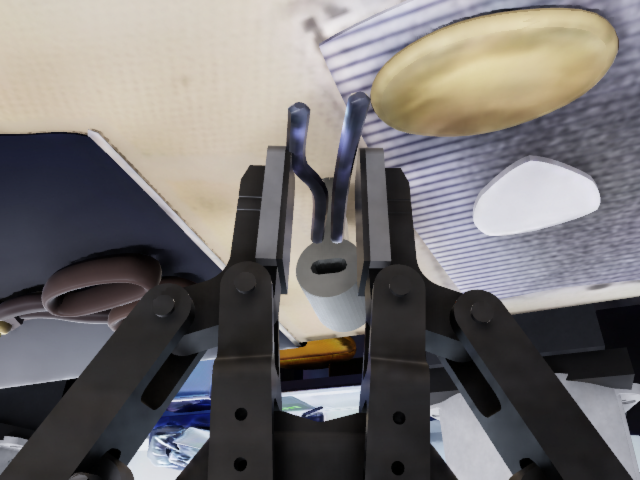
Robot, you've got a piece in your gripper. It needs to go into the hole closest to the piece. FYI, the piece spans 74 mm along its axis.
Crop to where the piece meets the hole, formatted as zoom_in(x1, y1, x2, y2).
zoom_in(260, 160, 410, 310)
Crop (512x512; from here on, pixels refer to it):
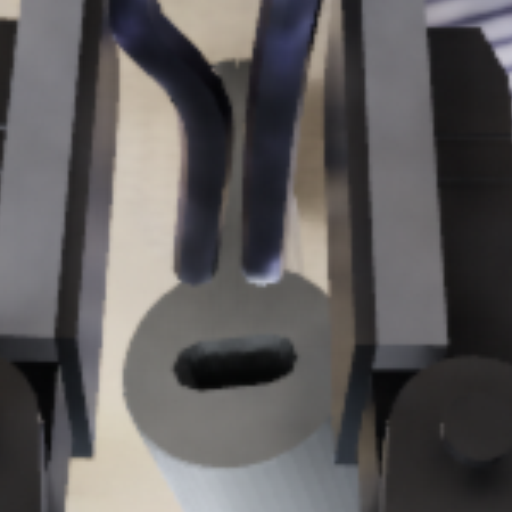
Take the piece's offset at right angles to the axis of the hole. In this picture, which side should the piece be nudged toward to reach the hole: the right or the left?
It should be nudged toward the left.
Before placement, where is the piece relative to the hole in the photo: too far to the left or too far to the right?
It's too far to the right.
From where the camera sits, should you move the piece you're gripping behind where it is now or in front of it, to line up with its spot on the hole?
In front
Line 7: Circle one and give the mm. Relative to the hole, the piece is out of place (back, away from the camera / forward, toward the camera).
Back, away from the camera, 2.4 mm
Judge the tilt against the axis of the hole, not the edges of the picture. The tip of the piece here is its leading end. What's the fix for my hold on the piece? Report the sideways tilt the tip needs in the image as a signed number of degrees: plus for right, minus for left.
13°
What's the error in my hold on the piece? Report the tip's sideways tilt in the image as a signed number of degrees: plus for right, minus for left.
-13°
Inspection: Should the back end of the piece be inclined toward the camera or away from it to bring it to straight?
The back end should be inclined 8° away from the camera.
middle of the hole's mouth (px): [235, 362]
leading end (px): [227, 275]
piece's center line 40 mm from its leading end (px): [252, 59]
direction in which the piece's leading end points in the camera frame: [-0.04, 0.48, 0.88]
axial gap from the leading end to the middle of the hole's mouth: 13.4 mm
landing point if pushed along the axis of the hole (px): [251, 335]
